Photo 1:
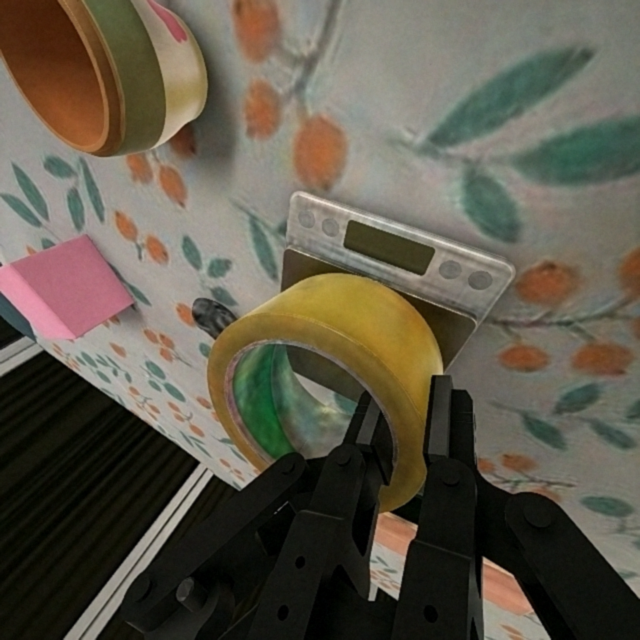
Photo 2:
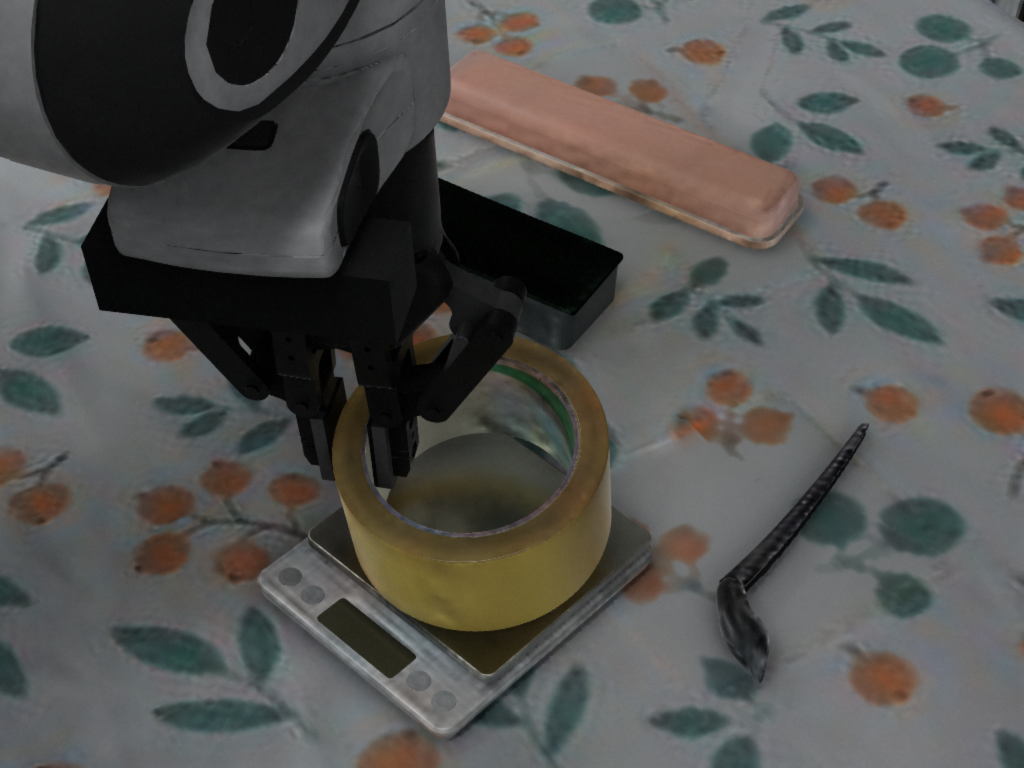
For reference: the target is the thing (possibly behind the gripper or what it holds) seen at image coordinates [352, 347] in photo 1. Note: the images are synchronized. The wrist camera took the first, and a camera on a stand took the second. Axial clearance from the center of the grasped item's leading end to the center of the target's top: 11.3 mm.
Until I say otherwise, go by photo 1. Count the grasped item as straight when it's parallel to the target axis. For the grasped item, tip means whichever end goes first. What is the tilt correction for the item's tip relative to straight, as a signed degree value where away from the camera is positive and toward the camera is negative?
-11.3°
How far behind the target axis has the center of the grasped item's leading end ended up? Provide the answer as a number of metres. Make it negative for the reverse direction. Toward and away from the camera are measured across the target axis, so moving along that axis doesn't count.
0.0005
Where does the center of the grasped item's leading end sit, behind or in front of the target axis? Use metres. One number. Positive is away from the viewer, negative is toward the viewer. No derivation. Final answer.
0.0005
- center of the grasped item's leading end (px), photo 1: x=345, y=361
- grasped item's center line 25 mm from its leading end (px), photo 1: x=327, y=387
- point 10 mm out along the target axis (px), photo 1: x=346, y=358
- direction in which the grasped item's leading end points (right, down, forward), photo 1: [0.42, -0.40, 0.81]
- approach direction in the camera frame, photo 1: [0.42, -0.58, 0.70]
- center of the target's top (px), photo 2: x=479, y=534
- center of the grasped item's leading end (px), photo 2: x=481, y=515
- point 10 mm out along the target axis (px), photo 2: x=480, y=518
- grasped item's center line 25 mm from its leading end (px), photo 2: x=476, y=481
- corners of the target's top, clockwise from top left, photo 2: x=300, y=533, x=473, y=408, x=657, y=535, x=487, y=681
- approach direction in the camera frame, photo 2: [-0.04, 0.72, 0.70]
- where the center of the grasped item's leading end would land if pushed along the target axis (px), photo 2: x=480, y=533
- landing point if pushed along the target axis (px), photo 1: x=352, y=348
